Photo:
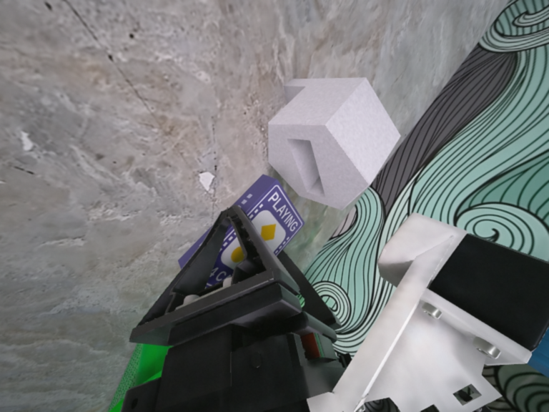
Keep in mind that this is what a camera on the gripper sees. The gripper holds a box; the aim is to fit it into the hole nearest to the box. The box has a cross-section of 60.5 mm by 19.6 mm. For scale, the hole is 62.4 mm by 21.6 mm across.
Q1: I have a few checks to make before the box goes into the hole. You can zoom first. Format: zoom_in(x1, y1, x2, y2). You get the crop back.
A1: zoom_in(120, 100, 360, 340)
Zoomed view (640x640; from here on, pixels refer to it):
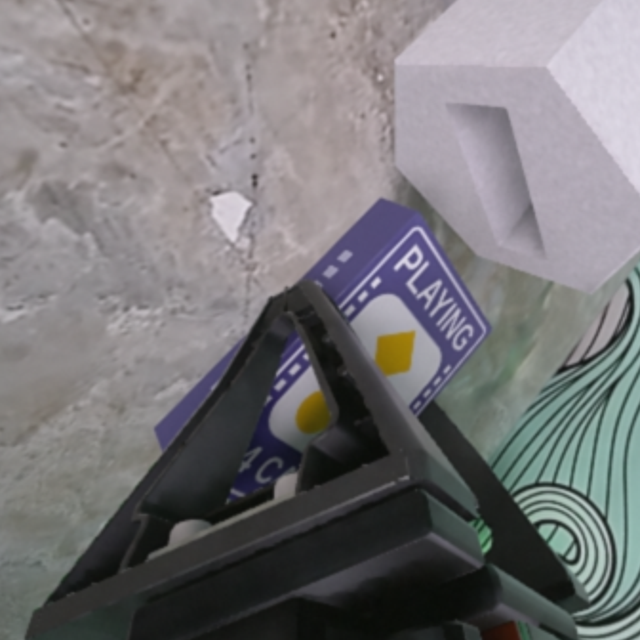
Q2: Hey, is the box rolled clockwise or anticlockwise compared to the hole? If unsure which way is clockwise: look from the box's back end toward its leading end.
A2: anticlockwise
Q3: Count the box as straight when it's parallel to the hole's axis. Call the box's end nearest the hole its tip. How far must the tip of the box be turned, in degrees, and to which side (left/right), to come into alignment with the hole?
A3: 3 degrees, left
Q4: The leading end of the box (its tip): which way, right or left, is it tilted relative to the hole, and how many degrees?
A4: Right, 3°
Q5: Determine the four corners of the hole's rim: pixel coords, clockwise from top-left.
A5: (444, 102), (506, 107), (548, 261), (497, 245)
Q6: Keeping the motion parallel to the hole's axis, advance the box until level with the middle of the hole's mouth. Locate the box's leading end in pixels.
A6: (487, 211)
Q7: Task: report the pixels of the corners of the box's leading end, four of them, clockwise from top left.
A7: (380, 195), (420, 210), (494, 329), (457, 309)
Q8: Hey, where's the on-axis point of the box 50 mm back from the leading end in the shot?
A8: (337, 383)
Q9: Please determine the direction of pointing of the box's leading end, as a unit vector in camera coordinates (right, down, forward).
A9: [0.66, -0.72, 0.22]
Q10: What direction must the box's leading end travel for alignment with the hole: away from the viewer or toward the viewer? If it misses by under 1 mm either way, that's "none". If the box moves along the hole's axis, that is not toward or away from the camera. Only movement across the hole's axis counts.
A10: toward
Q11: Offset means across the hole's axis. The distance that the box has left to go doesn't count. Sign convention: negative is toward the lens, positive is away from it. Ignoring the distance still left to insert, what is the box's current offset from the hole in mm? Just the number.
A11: 15
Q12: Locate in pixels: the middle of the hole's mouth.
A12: (501, 189)
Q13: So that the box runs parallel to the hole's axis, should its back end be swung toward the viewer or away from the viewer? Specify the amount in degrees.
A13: toward, 5°
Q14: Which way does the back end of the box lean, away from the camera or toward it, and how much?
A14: Away from the camera, 5 degrees.
